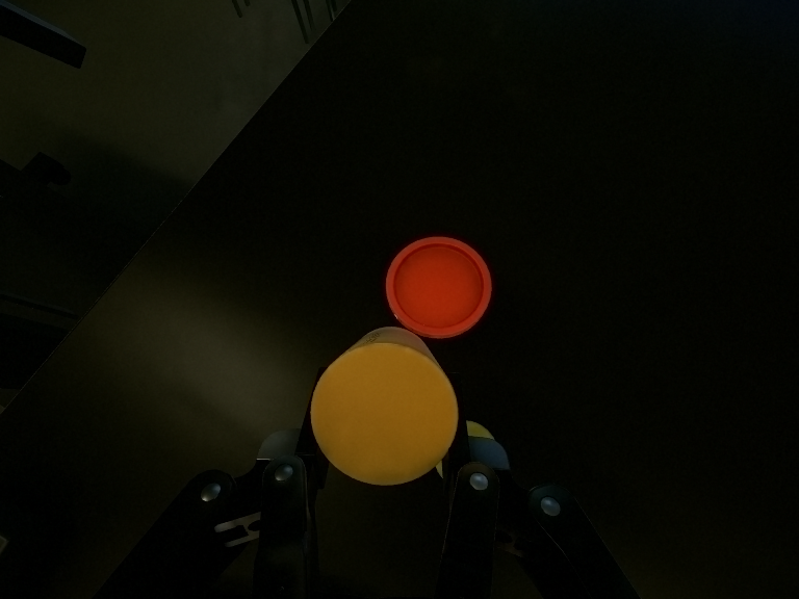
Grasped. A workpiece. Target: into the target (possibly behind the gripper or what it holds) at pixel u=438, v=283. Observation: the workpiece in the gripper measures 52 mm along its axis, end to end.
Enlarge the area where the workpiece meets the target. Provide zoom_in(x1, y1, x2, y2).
zoom_in(160, 159, 600, 599)
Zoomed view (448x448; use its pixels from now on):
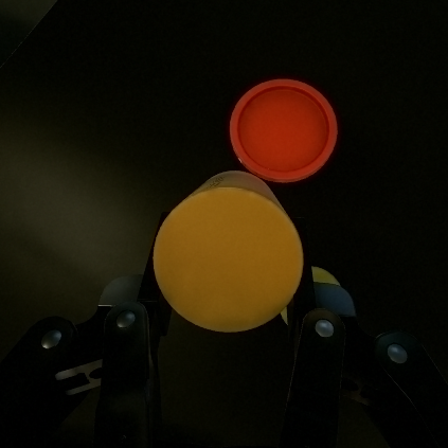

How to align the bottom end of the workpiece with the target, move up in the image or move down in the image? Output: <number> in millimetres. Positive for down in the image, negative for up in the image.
-43.8

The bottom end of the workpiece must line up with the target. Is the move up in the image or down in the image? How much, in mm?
up, 43.8 mm

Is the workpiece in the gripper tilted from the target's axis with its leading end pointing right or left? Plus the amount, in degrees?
left, 2 deg

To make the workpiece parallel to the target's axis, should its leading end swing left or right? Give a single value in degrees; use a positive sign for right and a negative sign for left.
2
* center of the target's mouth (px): [283, 126]
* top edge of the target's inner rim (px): [281, 85]
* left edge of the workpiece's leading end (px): [192, 212]
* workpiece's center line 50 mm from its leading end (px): [228, 258]
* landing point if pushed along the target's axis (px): [237, 215]
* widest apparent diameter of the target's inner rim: 92 px
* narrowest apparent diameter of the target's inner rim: 85 px
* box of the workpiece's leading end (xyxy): [192, 170, 277, 253]
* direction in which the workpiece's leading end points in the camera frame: [0.02, -0.11, 0.99]
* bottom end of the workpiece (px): [235, 212]
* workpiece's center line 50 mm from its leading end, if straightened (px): [222, 191]
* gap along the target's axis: 11.5 mm

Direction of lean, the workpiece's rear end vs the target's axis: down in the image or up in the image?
down

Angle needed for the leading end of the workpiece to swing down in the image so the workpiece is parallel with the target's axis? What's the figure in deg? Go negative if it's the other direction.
24

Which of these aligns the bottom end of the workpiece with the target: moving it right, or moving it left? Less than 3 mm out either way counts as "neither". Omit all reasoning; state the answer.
right

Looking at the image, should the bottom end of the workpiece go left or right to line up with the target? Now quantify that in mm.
right, 23.0 mm
